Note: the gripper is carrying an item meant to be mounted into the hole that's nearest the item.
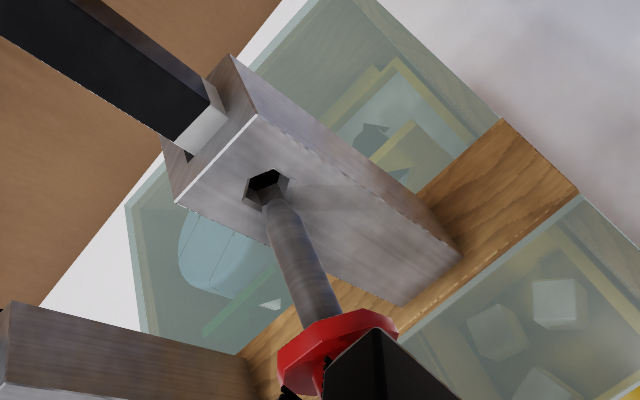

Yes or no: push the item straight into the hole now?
No. Tilt the item's rear end 5° to the near side, pivoting on its leading end. Shift the item 1.6 mm to the near side. Then push it straight in.

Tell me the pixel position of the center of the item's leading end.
[275, 204]

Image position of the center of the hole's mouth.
[268, 190]

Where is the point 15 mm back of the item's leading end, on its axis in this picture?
[304, 274]

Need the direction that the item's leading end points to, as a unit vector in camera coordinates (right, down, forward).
[-0.34, -0.70, 0.63]

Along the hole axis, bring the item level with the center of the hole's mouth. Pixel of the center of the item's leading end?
[271, 196]
